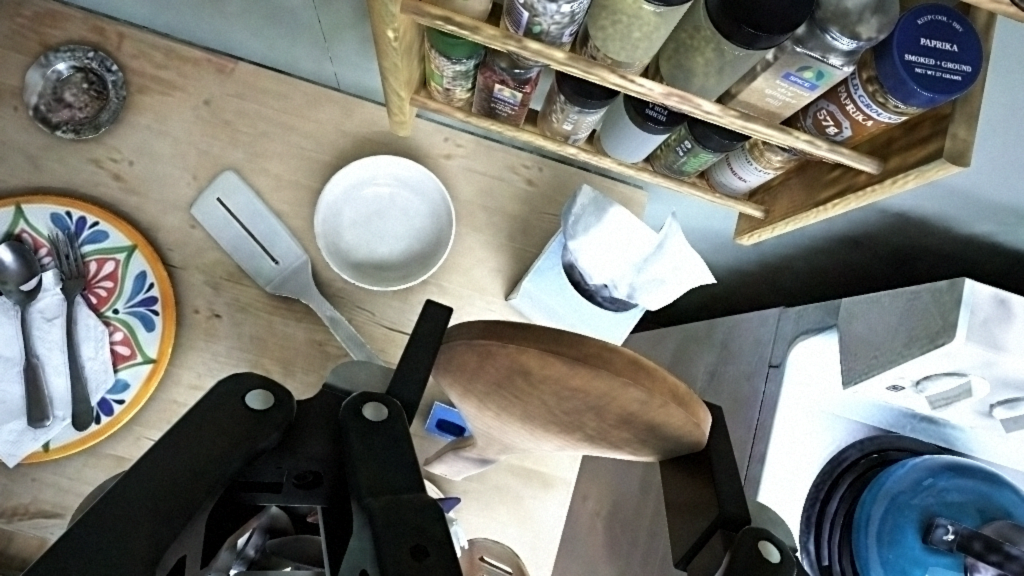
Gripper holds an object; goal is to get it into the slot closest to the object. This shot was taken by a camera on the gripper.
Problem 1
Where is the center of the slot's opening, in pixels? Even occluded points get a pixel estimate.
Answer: [450, 428]
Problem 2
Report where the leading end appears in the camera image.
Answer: [441, 469]
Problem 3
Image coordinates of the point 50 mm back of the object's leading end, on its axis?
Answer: [450, 464]
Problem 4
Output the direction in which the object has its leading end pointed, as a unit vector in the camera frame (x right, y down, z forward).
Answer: [-0.21, 0.33, 0.92]
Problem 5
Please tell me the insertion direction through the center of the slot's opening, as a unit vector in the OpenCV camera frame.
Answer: [-0.13, 0.13, 0.98]
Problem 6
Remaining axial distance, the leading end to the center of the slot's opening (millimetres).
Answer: Unclear when looking along the axis: about 202 to 270 mm. A look from the side would help.
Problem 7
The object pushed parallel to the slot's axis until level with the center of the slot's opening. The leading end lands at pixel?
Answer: [436, 434]
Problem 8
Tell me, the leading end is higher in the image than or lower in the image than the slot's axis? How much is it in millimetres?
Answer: lower, 6 mm
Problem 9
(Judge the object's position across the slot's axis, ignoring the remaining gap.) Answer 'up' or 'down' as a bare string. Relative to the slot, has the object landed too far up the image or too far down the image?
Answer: down
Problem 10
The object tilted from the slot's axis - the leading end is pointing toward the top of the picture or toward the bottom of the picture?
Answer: down
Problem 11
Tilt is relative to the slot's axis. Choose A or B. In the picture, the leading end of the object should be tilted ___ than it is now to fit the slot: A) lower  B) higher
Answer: B
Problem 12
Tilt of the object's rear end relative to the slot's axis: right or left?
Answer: right
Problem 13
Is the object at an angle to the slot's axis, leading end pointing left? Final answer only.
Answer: yes
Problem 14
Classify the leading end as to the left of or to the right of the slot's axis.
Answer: left
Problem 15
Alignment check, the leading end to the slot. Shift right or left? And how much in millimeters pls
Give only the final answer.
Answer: right, 14 mm
